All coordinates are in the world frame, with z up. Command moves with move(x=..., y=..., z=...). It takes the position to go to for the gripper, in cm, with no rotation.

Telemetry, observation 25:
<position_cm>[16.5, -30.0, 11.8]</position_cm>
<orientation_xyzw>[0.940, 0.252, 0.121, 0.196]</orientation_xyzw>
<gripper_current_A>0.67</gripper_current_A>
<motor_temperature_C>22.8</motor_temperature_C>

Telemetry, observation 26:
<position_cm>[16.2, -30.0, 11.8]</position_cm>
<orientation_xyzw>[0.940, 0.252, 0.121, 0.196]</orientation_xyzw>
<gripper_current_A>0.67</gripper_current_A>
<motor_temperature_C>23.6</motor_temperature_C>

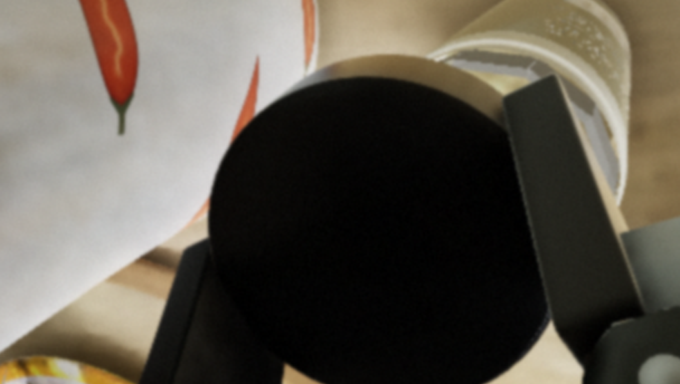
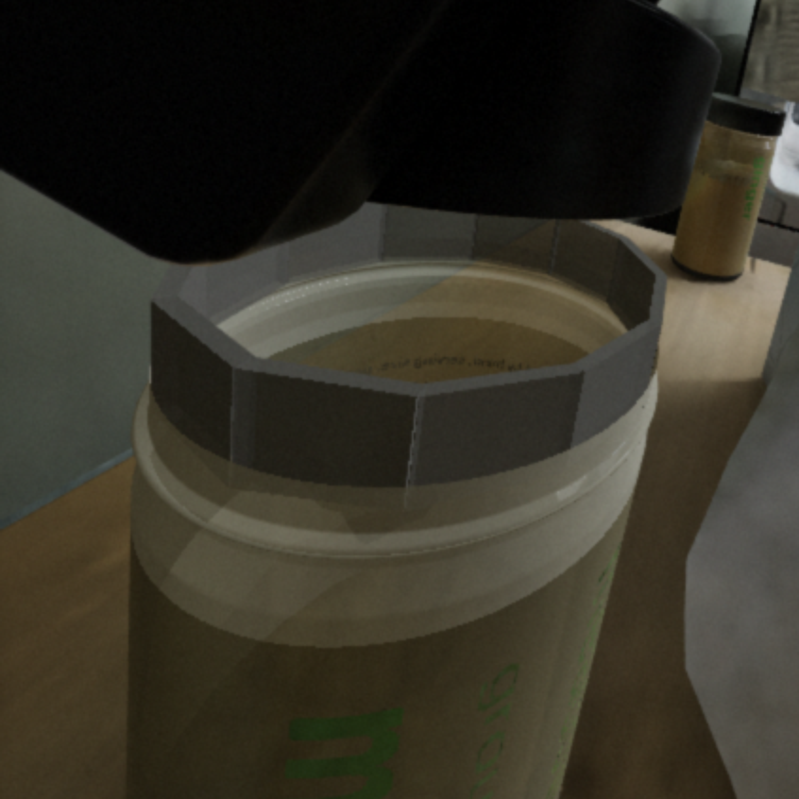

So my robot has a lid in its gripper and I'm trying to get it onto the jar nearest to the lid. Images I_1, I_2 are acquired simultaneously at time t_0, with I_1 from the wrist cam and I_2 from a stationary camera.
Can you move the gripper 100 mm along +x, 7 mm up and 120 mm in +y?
move(x=26.2, y=-18.0, z=12.5)
